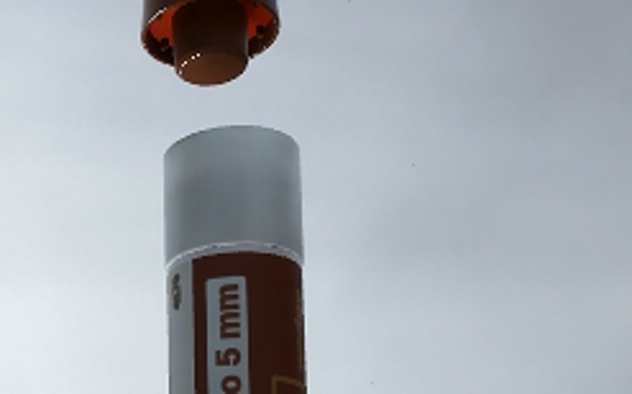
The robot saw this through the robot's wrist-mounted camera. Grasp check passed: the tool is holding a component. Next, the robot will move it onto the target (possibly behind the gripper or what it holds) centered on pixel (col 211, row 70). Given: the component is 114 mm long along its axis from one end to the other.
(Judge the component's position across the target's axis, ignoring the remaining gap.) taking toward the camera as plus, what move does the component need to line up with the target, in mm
-3.6 mm

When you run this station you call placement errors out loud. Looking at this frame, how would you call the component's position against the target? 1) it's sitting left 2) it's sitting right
2

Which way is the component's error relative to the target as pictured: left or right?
Right

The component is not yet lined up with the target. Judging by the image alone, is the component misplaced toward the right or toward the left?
Toward the right
